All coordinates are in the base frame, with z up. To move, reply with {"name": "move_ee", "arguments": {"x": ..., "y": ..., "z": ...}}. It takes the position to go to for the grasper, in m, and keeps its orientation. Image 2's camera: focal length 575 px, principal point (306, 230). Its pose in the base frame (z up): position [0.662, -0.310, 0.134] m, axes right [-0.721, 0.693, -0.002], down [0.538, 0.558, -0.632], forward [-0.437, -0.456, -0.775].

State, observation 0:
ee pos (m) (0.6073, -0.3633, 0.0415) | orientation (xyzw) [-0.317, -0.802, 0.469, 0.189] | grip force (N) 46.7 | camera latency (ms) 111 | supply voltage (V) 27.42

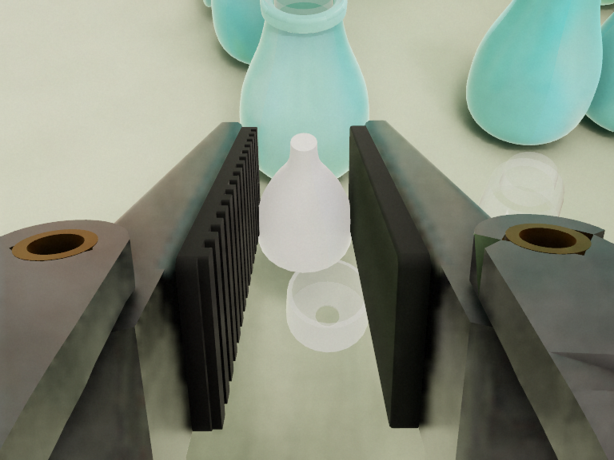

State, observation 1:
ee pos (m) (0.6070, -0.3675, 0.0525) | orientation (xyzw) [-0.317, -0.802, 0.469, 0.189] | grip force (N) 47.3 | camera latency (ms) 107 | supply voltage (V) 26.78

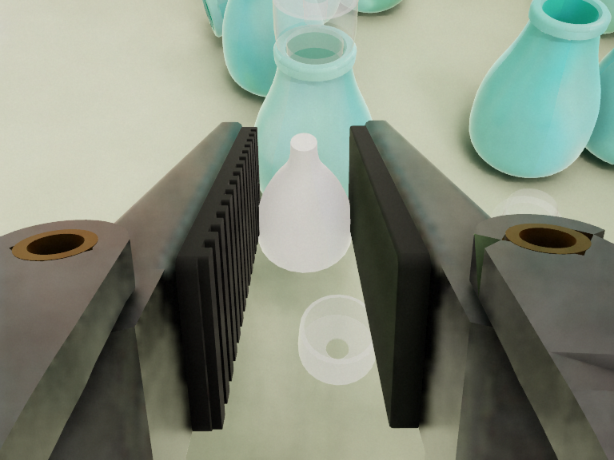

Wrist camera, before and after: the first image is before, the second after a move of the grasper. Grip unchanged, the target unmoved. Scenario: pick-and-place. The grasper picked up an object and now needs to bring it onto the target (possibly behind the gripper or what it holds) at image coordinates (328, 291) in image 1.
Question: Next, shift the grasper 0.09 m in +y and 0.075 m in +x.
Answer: {"name": "move_ee", "arguments": {"x": 0.6820, "y": -0.2775, "z": 0.0525}}
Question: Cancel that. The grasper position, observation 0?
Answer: (0.6073, -0.3633, 0.0415)
